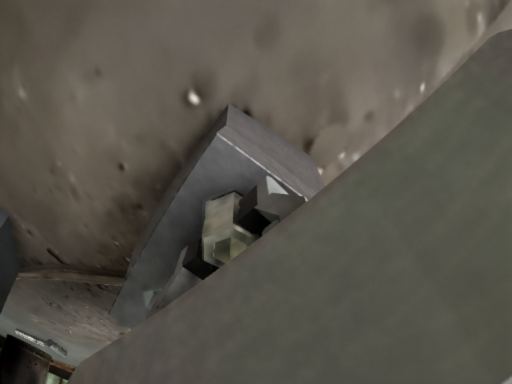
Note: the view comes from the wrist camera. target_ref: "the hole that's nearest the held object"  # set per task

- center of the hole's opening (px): (232,219)
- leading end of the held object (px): (232,216)
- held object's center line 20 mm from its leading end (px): (230,247)
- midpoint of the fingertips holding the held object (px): (236,224)
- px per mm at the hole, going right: 2.3
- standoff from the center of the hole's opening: 3 mm
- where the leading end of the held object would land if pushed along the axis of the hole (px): (233,213)
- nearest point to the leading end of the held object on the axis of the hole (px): (231,223)
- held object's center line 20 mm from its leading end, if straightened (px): (225,241)
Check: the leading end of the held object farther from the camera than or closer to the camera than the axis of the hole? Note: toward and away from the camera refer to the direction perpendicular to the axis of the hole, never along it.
closer
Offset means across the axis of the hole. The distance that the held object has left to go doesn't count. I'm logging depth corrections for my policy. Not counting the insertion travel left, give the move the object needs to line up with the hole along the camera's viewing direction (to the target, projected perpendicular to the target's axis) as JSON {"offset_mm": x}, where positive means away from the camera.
{"offset_mm": 3}
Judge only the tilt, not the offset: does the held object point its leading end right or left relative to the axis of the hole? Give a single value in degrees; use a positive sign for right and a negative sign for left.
-7
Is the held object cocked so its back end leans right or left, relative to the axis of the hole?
right
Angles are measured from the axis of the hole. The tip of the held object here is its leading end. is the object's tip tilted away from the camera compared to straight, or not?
no
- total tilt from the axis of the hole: 9°
